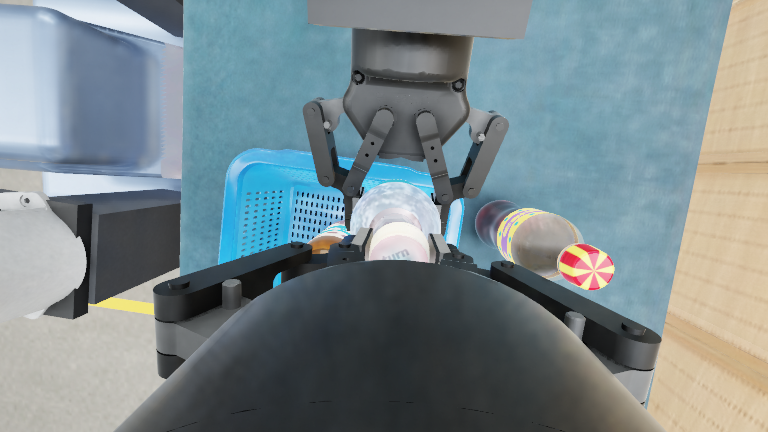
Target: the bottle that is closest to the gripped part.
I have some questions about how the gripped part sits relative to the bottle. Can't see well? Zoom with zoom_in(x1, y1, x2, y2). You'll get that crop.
zoom_in(360, 190, 480, 310)
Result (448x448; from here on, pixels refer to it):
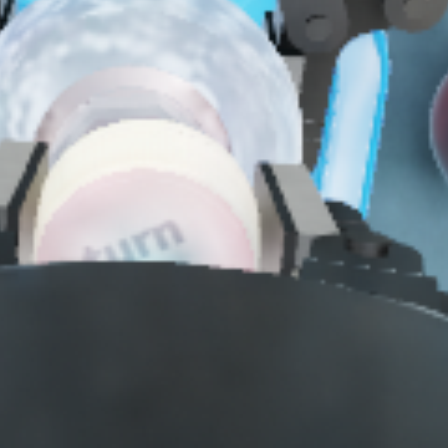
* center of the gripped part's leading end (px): x=146, y=224
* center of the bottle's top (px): x=131, y=188
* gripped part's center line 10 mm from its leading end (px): x=145, y=252
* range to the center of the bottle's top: 18.3 cm
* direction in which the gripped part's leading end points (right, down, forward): [0.06, -0.28, 0.96]
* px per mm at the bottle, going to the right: 6.9
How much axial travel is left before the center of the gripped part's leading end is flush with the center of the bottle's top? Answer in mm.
Hard to tell when looking along the axis: about 0 to 13 mm. A side view would help.
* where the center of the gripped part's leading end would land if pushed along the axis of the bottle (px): x=146, y=215
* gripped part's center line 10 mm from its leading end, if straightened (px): x=147, y=241
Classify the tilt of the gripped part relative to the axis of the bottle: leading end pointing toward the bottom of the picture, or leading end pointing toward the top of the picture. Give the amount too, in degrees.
up, 8.8°
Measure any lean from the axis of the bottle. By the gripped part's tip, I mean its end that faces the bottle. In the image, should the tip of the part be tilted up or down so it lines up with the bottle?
down
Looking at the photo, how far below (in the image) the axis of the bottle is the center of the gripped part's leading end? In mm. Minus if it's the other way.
4.0
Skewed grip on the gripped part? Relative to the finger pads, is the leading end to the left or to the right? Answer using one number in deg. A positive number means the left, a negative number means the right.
0.0
